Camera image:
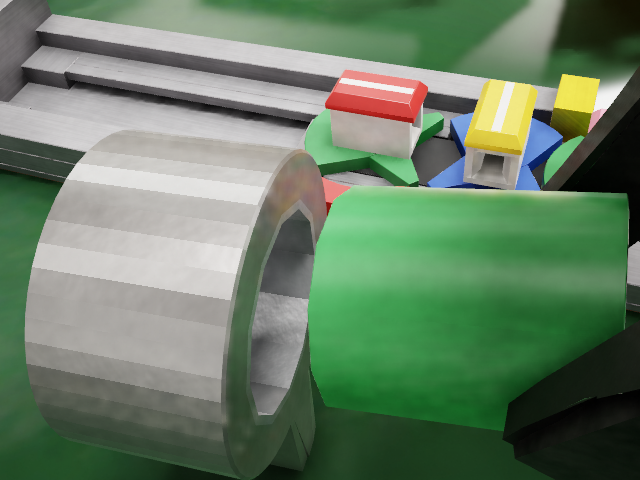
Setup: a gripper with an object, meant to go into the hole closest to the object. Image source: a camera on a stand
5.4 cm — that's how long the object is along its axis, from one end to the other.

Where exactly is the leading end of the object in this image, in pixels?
(347, 297)
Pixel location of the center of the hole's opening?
(285, 312)
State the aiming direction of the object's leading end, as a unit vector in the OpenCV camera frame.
[-0.93, -0.05, 0.35]
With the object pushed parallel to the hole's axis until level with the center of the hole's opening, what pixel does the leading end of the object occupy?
(277, 285)
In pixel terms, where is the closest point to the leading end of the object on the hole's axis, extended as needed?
(352, 324)
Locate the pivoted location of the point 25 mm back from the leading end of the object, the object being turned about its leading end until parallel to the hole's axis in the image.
(466, 316)
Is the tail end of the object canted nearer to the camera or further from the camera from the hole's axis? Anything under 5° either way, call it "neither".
nearer
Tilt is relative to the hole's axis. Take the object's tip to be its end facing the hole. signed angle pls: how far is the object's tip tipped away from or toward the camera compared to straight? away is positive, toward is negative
+8°
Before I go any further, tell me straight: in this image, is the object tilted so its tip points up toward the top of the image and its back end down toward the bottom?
No
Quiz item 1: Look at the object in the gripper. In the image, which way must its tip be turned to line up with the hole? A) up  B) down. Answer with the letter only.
A
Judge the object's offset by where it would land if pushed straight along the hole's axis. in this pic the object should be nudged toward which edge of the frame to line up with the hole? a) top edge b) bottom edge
b
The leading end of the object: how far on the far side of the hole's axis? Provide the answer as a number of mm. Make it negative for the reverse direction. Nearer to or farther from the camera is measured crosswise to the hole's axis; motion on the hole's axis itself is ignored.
-10.7
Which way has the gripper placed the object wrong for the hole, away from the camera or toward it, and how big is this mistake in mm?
Toward the camera, 10.7 mm.
